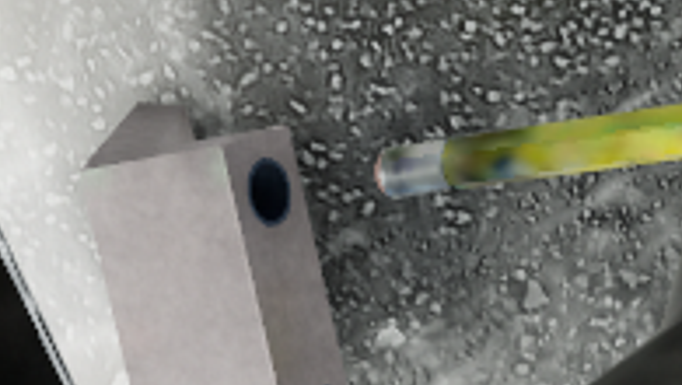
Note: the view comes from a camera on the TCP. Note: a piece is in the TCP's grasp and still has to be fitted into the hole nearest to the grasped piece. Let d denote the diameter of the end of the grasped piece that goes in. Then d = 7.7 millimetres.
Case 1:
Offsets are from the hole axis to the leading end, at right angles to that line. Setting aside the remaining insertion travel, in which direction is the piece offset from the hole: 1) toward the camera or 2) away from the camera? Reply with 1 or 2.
2
